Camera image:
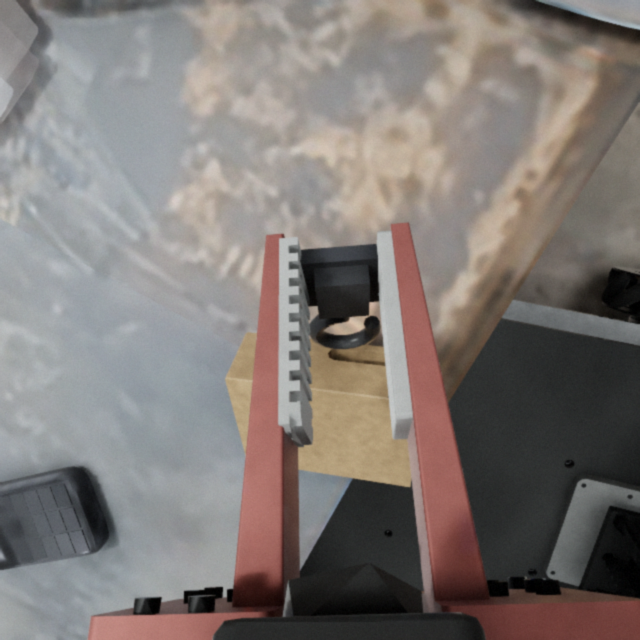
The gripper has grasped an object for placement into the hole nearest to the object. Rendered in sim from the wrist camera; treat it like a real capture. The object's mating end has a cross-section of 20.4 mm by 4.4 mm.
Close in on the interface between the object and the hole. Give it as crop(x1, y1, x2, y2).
crop(220, 170, 450, 400)
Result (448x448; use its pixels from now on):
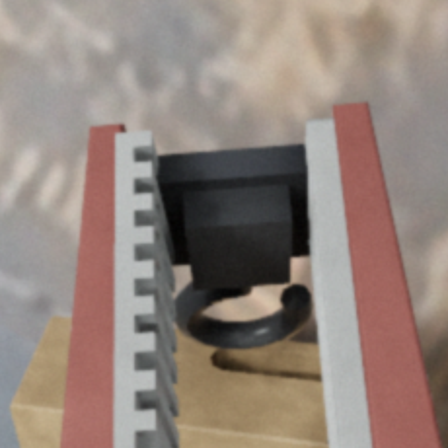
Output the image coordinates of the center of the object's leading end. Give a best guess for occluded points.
(243, 342)
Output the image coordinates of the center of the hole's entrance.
(277, 364)
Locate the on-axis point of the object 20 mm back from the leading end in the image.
(240, 275)
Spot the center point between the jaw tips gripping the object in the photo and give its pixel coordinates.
(233, 168)
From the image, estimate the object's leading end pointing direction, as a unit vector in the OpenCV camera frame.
[0.07, 0.49, 0.87]
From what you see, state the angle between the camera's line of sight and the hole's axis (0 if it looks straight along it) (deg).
44
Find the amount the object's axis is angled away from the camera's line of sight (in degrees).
27
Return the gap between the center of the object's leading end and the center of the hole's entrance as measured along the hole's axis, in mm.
5.2
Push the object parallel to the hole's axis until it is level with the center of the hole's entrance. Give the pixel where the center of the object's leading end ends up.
(244, 365)
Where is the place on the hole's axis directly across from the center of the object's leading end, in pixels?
(277, 340)
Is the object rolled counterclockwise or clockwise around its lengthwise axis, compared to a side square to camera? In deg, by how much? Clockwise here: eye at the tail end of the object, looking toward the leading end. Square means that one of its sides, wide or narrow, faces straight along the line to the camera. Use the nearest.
1 degree counterclockwise
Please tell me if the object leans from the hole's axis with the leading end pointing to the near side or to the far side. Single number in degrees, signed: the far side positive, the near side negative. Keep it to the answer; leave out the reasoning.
+19
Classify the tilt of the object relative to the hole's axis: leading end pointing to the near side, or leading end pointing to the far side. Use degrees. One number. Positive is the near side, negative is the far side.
-19
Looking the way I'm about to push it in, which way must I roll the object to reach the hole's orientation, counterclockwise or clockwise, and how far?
Clockwise, 13°.
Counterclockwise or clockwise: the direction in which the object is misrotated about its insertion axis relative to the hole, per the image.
counterclockwise
